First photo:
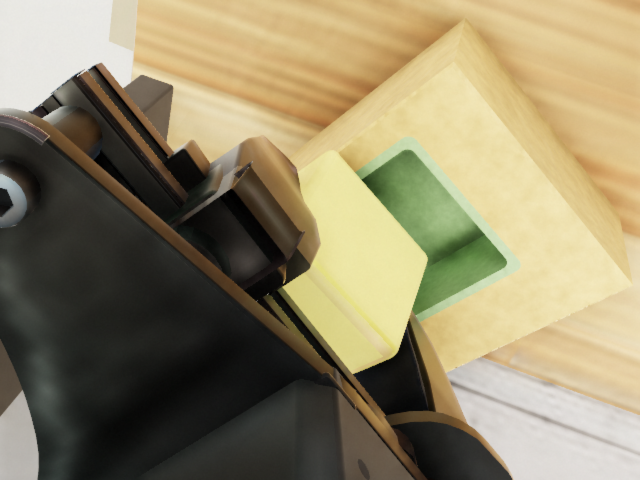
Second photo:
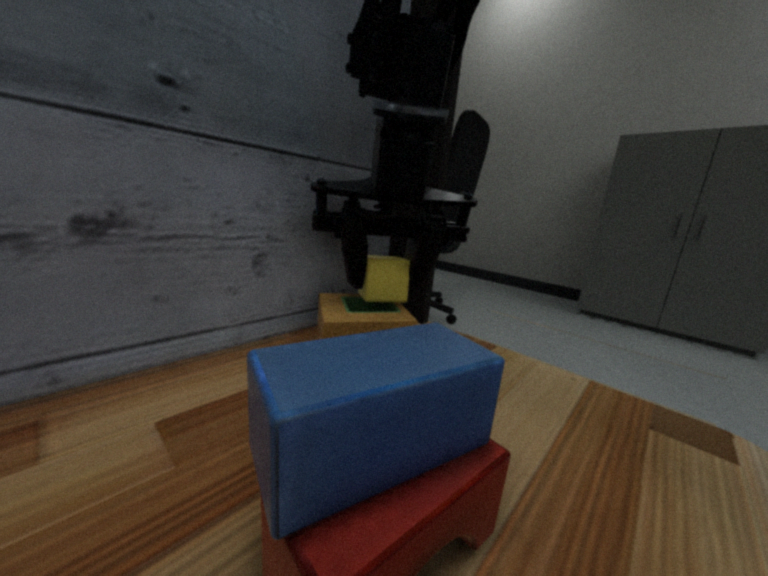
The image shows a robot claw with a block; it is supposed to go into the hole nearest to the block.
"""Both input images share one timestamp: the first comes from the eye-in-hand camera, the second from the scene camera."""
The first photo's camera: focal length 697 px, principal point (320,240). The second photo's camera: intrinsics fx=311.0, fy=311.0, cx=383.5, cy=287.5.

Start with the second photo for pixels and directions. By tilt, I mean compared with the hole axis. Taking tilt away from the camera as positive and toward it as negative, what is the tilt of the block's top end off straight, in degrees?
+5°
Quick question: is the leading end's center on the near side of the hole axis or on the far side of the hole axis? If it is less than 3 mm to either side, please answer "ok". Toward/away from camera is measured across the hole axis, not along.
Far side
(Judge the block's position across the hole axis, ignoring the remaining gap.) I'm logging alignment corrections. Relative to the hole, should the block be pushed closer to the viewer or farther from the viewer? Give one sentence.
It should be pushed closer to the viewer.
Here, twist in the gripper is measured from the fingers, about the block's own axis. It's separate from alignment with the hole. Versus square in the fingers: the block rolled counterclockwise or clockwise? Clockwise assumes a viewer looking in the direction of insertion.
Counterclockwise
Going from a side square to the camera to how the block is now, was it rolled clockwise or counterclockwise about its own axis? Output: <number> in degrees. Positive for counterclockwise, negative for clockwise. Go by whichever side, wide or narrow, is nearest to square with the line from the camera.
+15
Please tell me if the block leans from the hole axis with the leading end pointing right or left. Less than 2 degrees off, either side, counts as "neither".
neither
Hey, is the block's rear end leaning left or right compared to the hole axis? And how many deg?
0 degrees
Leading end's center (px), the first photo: (333,232)
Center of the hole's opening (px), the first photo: (399,244)
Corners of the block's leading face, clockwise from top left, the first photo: (240,211), (334,143), (432,255), (331,308)
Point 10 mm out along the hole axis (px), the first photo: (392,272)
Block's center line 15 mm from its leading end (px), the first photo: (310,276)
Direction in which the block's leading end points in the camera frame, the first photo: [0.31, -0.56, 0.77]
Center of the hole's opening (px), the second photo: (369,304)
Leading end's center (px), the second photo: (381,298)
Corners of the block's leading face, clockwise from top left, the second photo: (357,293), (395,294), (407,303), (364,302)
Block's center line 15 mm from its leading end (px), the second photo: (383,277)
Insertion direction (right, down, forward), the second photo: [-0.08, 0.96, 0.25]
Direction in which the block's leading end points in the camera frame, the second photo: [-0.08, 0.98, 0.17]
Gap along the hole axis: 1.5 mm
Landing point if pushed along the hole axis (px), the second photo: (381,300)
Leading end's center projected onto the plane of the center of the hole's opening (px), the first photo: (334,229)
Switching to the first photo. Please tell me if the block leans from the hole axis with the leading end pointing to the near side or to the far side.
Near side
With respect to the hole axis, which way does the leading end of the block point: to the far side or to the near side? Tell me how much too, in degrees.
4 degrees to the near side
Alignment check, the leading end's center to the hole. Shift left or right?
Right
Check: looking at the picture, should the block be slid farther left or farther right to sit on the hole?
Farther right
